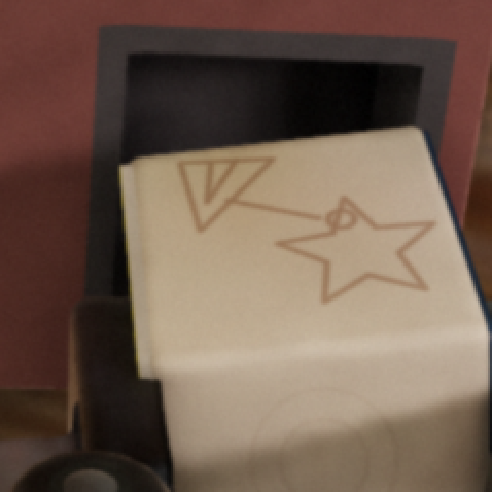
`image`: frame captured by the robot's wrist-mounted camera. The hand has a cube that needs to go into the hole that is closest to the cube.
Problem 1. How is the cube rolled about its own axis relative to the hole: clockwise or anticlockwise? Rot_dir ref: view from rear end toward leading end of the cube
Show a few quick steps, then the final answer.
Across its leading end, its midline runs from (137, 262) to (428, 225)
Matched to the hole, that would run from (136, 241) to (426, 247)
So it's rolled about 12° anticlockwise
Answer: anticlockwise
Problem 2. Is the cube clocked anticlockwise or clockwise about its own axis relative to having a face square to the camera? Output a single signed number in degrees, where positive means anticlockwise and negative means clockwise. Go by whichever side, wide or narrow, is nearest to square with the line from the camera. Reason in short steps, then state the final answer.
Across its leading end, its midline runs from (137, 262) to (428, 225)
Square to the camera, that would run from (138, 268) to (427, 219)
So it's rolled about 3° clockwise
Answer: -3
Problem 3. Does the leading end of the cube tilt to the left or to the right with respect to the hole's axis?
right
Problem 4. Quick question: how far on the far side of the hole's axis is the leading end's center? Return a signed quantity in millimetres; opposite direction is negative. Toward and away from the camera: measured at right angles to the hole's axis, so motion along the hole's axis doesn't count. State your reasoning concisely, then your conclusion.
Leading end at (281, 244), hole at (262, 185)
Gap along the axis ≈ 9.9 mm
Pushed straight in, it lands at (267, 197)
Its miss has a component of 13.1 px further from the camera
Scale that way ≈ 7.75 px/mm
Offset = 13.1 / 7.75 = 1.7 mm
Answer: +1.7
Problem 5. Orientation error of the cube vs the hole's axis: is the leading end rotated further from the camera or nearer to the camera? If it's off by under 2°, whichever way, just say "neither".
nearer
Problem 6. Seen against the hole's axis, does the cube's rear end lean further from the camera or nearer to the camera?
further
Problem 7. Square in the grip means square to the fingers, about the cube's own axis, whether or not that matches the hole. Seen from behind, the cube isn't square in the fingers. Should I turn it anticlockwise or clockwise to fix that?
clockwise
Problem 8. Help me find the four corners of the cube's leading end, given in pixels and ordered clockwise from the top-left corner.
(118, 155), (424, 113), (431, 326), (155, 359)
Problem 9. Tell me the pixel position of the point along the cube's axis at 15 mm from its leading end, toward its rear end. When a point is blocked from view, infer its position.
(301, 348)
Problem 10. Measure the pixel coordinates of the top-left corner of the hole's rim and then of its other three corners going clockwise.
(127, 52), (424, 58), (386, 308), (111, 302)
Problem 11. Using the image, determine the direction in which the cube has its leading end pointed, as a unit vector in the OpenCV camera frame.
[0.01, -0.61, 0.79]
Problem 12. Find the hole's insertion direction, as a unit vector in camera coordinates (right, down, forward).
[0.00, -0.44, 0.90]
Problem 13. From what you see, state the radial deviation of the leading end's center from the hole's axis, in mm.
1.7
